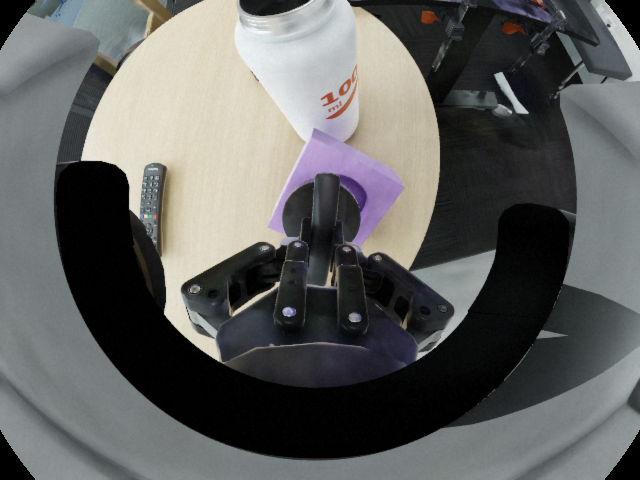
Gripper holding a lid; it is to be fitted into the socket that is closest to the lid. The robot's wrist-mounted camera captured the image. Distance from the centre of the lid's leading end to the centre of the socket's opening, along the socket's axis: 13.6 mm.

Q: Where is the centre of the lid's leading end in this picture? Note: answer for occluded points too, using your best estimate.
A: [321, 213]

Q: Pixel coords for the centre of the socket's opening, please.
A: [333, 207]

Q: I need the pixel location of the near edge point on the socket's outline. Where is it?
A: [333, 173]

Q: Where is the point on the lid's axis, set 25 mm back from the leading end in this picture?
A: [321, 222]

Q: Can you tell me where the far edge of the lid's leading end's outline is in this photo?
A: [321, 246]

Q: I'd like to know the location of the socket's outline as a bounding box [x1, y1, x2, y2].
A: [297, 174, 368, 236]

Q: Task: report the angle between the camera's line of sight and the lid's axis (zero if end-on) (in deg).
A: 18°

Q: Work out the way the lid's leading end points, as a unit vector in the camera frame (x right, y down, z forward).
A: [0.01, -0.41, 0.91]

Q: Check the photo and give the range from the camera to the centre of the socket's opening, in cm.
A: 25.1 cm

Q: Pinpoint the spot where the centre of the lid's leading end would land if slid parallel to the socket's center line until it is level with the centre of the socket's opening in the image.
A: [321, 205]

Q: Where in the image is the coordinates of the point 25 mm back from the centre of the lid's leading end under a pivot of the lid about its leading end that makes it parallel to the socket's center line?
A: [320, 228]

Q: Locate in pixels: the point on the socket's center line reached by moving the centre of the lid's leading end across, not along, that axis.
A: [333, 214]

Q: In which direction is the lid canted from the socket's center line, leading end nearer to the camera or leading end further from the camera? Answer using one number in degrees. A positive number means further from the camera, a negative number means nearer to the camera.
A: 13

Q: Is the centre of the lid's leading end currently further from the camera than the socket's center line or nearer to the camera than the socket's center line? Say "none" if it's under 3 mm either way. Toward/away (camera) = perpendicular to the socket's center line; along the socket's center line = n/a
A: none

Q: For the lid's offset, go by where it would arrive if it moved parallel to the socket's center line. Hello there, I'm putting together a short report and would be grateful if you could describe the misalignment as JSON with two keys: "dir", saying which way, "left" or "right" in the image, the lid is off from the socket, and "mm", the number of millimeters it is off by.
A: {"dir": "left", "mm": 11}

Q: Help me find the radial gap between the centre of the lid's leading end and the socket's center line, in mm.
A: 11 mm
